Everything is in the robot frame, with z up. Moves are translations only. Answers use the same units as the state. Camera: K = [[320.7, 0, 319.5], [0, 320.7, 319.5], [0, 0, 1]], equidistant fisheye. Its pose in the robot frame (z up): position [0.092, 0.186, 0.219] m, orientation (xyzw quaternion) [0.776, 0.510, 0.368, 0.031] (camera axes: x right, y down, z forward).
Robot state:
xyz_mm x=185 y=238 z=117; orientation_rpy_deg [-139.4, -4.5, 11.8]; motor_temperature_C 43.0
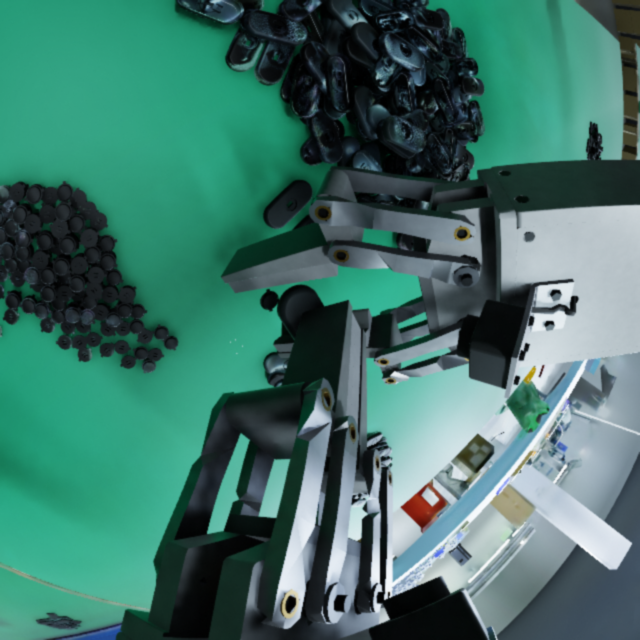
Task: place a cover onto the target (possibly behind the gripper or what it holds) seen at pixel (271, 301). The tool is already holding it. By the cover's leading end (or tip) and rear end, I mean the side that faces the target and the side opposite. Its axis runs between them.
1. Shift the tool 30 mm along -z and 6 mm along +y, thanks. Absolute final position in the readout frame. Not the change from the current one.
x=185 y=244 z=87
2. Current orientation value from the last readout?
[-139.4, -4.5, 11.8]
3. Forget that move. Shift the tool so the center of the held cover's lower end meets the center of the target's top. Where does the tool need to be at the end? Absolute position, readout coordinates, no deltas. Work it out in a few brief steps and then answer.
Now at x=185 y=238 z=117
Move by x=0 y=-5 z=-35
x: 185 + 0 = 185
y: 238 - 5 = 233
z: 117 - 35 = 82
=> x=185 y=233 z=82
